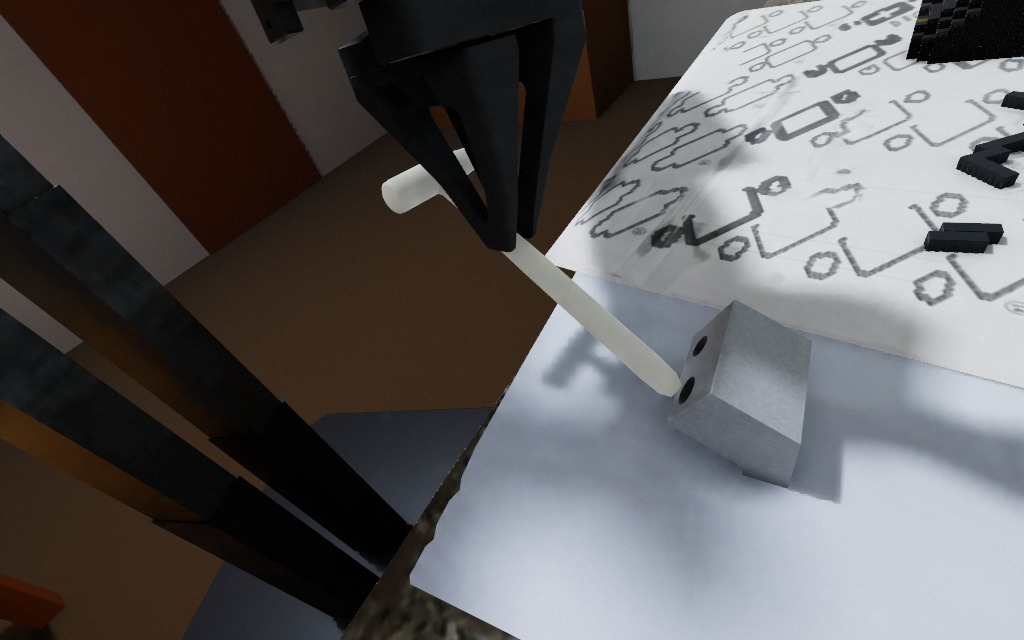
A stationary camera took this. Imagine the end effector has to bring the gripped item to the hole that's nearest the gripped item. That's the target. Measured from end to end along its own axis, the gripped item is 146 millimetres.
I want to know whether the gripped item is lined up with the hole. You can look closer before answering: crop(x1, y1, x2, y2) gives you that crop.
crop(550, 290, 710, 450)
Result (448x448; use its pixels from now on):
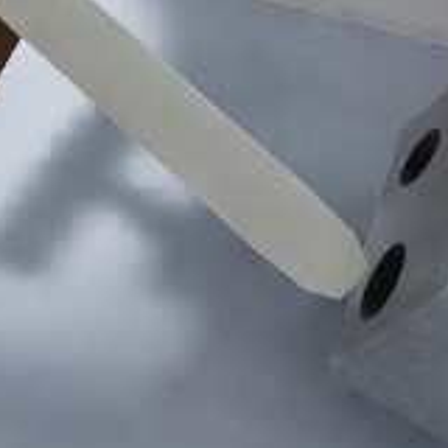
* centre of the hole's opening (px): x=382, y=281
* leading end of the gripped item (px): x=353, y=282
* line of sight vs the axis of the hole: 72°
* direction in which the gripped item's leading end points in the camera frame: [0.71, 0.67, -0.22]
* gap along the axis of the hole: 3.5 mm
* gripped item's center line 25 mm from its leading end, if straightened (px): x=192, y=190
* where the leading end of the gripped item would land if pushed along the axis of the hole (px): x=376, y=295
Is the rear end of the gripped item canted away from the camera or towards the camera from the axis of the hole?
away
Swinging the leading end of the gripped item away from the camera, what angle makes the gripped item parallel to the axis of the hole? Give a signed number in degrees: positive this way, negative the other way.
9
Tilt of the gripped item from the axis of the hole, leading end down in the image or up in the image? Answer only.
down
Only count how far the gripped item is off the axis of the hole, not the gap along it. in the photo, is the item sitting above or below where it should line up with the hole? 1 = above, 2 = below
2
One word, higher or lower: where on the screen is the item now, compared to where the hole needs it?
lower
